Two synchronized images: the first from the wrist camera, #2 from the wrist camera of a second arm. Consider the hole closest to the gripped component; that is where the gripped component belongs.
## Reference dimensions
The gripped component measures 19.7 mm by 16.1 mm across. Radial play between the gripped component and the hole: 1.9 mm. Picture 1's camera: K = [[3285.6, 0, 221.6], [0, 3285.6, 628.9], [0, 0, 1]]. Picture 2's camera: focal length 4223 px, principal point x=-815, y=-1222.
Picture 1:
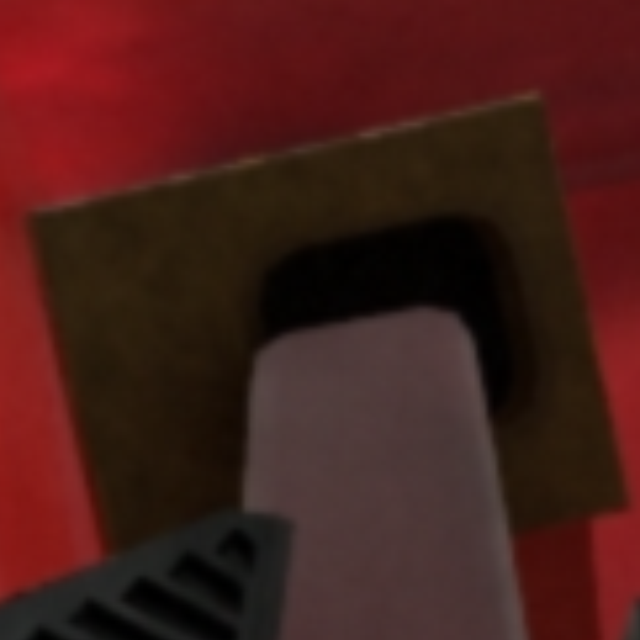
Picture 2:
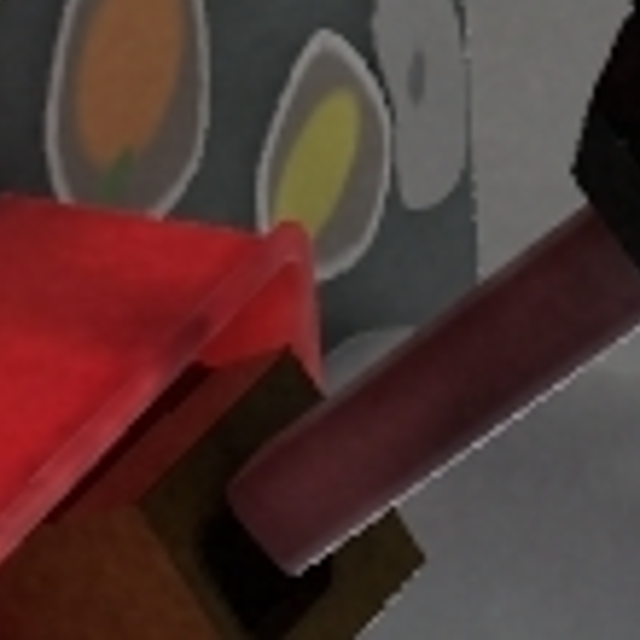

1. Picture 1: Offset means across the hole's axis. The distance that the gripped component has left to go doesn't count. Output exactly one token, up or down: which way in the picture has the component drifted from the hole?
down
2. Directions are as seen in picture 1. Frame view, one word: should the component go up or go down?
up
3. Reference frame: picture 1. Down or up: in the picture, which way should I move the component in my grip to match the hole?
up
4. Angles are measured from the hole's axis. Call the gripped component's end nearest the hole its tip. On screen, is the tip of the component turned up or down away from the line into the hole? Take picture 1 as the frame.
up
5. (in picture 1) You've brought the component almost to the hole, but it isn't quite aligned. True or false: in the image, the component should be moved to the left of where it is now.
False
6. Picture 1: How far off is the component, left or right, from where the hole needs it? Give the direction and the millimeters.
3.1 mm left
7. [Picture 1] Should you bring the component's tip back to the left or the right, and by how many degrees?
The left, 7°
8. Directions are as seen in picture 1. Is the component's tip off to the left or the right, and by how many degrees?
The right, 7°
